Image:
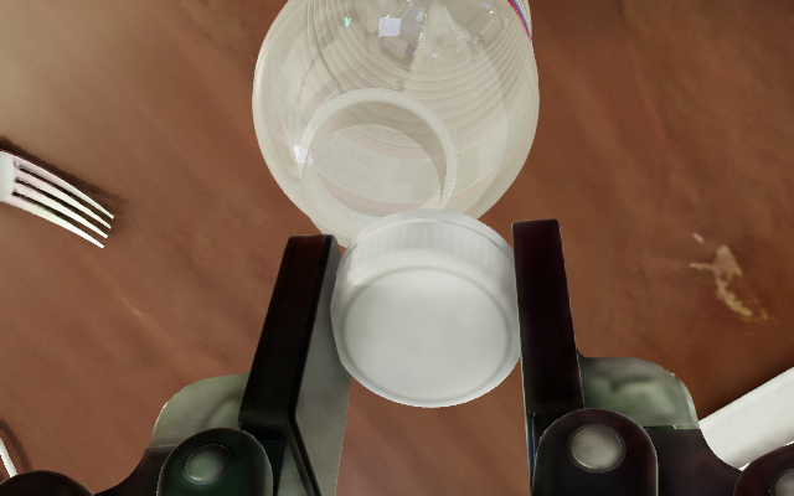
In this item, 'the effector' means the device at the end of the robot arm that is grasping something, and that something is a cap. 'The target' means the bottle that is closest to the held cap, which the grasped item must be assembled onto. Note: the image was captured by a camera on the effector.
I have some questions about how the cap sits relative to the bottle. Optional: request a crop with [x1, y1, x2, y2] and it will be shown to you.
[200, 26, 670, 496]
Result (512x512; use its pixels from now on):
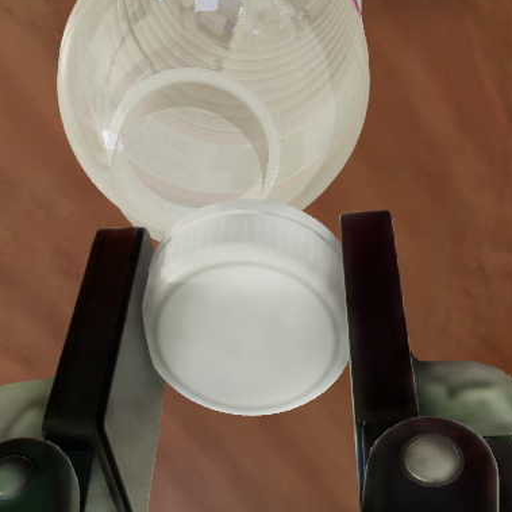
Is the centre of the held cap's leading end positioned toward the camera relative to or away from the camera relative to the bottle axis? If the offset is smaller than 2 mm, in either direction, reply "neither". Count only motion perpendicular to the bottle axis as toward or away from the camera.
Away
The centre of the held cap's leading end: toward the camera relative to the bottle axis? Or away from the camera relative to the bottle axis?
Away
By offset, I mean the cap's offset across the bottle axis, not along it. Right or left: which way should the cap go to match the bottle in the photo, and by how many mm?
Left, 13 mm
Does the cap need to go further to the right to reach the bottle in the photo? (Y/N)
N
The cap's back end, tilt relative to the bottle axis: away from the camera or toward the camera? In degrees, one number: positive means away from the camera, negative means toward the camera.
4
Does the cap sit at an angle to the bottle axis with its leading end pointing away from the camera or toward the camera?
Toward
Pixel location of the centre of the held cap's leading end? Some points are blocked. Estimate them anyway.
[251, 287]
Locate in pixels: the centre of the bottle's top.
[185, 179]
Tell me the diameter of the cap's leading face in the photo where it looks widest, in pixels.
207
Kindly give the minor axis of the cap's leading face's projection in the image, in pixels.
169
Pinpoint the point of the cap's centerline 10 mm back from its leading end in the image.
[246, 331]
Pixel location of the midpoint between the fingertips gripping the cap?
[251, 269]
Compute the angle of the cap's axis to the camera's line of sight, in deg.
35
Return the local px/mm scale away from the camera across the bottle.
5.7
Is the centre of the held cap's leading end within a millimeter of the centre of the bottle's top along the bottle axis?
No
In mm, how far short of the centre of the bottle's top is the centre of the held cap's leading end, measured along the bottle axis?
24 mm
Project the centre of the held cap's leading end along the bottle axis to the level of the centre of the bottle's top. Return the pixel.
[259, 212]
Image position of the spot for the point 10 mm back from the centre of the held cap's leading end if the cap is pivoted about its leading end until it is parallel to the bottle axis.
[246, 326]
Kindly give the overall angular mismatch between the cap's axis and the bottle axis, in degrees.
4
